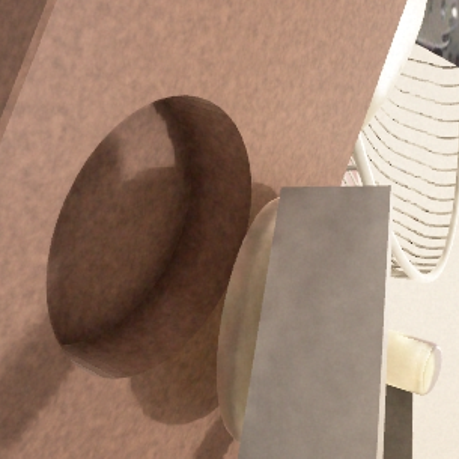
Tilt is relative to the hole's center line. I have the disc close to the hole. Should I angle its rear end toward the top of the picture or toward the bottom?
Bottom
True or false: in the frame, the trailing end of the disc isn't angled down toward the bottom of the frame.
True
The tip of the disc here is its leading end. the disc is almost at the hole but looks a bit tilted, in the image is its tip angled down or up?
its tip is angled down.
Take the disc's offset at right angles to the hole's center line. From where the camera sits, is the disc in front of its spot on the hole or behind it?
behind
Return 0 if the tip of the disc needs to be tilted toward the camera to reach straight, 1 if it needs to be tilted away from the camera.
1
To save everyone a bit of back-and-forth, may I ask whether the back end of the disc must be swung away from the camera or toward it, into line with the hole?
Toward
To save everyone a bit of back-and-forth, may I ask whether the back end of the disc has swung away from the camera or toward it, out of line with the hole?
Away
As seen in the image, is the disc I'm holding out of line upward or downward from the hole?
downward
